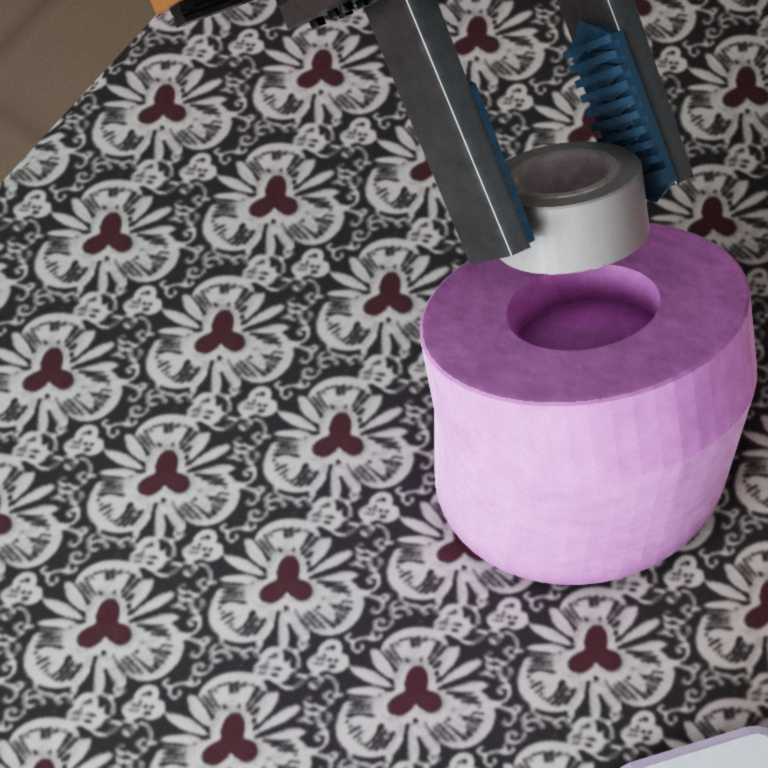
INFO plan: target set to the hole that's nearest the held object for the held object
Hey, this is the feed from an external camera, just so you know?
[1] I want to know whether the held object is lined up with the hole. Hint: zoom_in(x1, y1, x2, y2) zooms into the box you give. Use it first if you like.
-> zoom_in(460, 150, 720, 410)
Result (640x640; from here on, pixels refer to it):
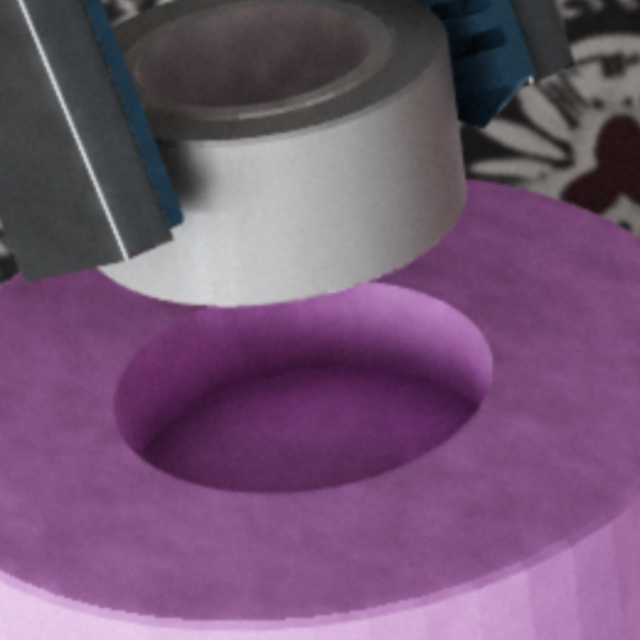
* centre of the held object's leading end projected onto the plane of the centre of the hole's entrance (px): [299, 374]
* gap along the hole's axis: 19.4 mm
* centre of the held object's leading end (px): [276, 219]
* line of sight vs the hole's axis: 57°
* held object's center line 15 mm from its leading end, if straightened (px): [258, 95]
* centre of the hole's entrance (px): [301, 384]
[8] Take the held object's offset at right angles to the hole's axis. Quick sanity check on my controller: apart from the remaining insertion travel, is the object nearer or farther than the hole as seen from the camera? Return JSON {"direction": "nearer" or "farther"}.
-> {"direction": "farther"}
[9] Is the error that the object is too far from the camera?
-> Yes
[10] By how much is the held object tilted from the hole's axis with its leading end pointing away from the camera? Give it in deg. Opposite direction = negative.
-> -6
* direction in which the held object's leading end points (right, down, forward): [0.17, 0.86, 0.48]
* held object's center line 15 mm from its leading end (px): [257, 88]
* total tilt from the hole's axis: 6°
